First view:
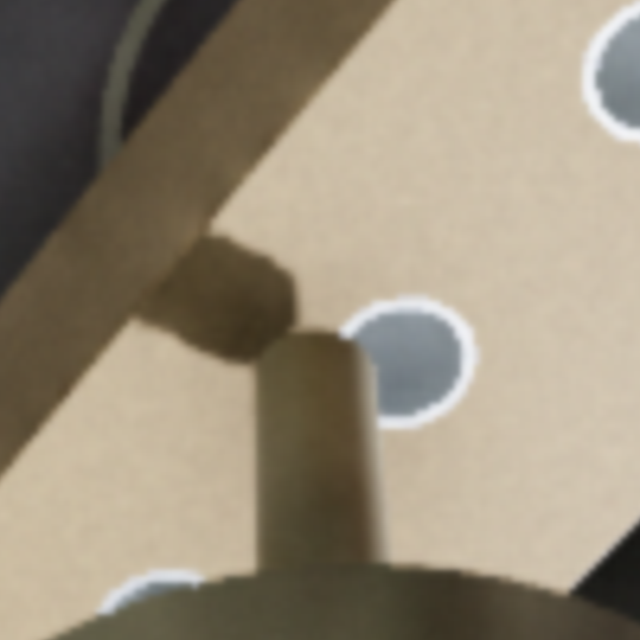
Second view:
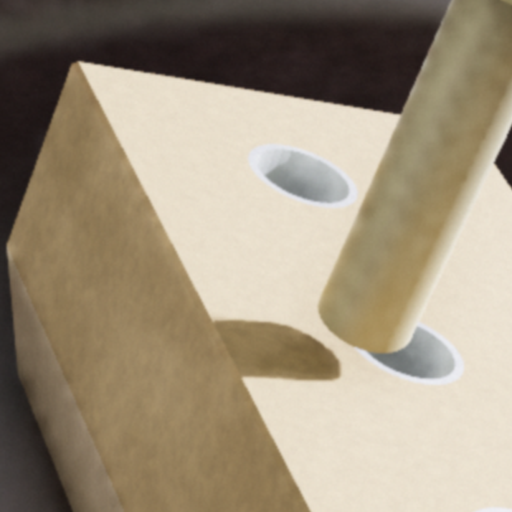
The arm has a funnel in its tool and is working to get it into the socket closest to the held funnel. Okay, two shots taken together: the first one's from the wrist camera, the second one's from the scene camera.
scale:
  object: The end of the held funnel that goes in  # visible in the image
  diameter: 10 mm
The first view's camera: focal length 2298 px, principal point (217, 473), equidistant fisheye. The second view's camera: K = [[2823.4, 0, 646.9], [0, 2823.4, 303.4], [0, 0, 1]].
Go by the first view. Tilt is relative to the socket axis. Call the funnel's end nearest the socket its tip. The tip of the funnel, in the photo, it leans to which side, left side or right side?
right

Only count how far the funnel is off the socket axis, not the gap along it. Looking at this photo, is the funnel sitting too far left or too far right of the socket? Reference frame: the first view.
It's sitting too far left.

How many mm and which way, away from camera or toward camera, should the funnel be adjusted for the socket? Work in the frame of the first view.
4.7 mm away from the camera.
